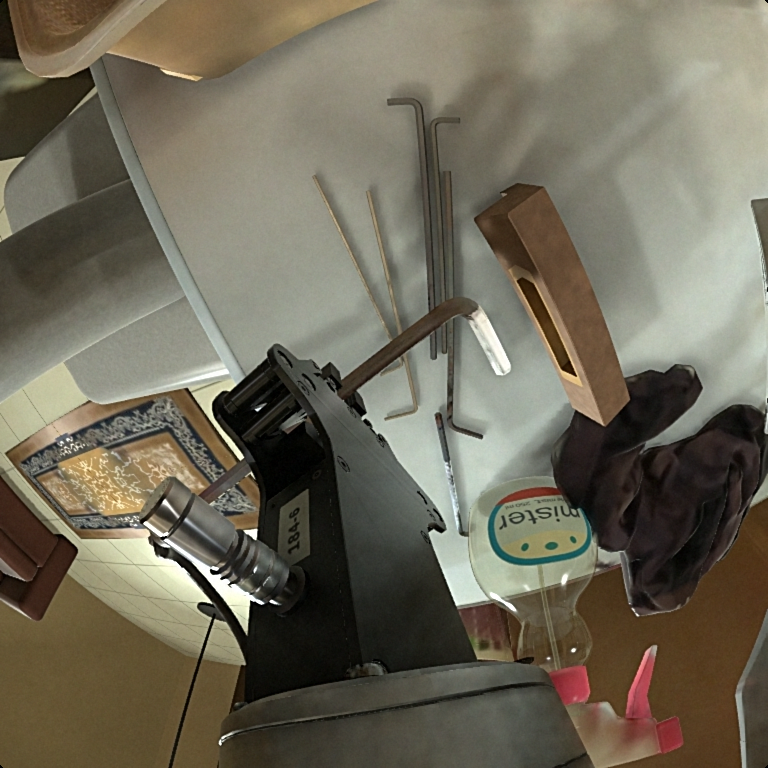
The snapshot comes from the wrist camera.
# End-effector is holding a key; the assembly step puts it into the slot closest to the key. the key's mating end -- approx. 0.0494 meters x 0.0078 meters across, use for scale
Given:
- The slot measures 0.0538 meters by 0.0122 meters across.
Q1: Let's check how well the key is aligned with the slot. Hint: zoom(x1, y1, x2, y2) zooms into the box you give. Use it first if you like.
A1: zoom(320, 170, 610, 460)
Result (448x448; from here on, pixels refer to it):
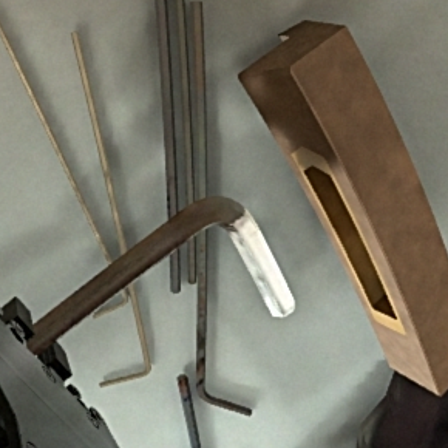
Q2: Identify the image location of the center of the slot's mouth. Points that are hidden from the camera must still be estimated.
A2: [353, 245]
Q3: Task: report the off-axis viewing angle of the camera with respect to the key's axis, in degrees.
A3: 78 degrees
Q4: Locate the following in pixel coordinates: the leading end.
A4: [266, 241]
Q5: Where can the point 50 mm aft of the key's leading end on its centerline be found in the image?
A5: [138, 339]
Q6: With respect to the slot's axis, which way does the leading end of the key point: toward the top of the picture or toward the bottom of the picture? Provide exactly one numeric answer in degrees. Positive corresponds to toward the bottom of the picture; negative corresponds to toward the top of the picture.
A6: 3
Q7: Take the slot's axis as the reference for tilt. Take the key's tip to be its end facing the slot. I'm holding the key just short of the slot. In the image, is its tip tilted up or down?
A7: Down
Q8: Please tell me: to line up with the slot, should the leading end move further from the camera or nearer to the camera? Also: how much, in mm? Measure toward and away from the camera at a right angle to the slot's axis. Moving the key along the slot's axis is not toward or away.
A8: Nearer, 20.7 mm
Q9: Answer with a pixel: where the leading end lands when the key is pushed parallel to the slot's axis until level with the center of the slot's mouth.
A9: [294, 218]
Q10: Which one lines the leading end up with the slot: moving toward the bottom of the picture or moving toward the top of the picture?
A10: Down
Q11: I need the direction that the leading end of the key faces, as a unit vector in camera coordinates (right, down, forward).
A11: [0.79, -0.60, -0.11]
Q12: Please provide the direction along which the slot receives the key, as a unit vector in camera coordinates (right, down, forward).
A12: [0.77, -0.64, 0.00]
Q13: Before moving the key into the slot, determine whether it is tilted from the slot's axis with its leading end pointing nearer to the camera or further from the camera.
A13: Nearer
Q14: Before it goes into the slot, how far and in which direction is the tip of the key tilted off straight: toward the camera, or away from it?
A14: 6° toward the camera
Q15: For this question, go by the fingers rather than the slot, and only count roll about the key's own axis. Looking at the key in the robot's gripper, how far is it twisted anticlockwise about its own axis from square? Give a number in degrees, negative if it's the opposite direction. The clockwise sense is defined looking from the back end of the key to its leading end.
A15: -2
